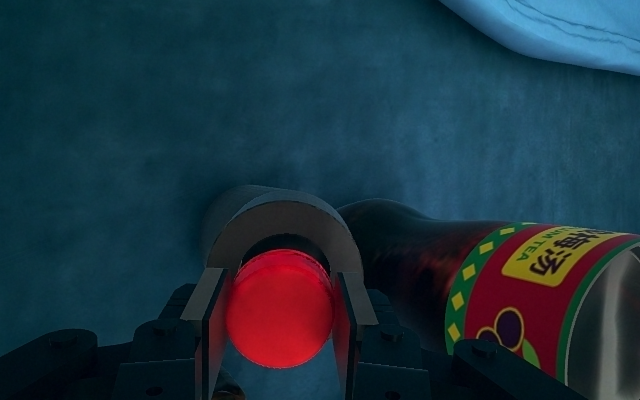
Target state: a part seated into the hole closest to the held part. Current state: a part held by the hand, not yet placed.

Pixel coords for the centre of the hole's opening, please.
[284, 278]

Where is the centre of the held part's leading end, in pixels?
[282, 298]

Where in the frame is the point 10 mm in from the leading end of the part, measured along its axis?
[281, 311]

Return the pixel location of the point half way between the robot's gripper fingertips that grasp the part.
[281, 310]

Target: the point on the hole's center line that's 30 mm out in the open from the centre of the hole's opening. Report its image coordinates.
[281, 307]

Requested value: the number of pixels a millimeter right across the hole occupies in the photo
2.9

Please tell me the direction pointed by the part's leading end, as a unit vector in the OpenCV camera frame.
[-0.06, -0.16, 0.98]

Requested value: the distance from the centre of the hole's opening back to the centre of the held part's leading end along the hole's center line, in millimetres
21

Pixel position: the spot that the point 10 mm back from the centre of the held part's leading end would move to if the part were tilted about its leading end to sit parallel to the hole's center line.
[281, 309]

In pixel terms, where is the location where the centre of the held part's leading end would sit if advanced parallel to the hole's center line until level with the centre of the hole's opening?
[284, 279]

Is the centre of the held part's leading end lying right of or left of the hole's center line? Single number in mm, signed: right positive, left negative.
0

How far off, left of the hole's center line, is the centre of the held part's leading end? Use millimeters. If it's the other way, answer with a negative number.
0

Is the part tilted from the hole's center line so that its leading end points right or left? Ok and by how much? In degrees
2° left

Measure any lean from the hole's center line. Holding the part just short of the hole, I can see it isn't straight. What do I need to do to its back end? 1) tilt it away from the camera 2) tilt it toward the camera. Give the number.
2

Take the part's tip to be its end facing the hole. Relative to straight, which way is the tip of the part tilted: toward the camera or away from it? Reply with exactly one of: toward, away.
toward
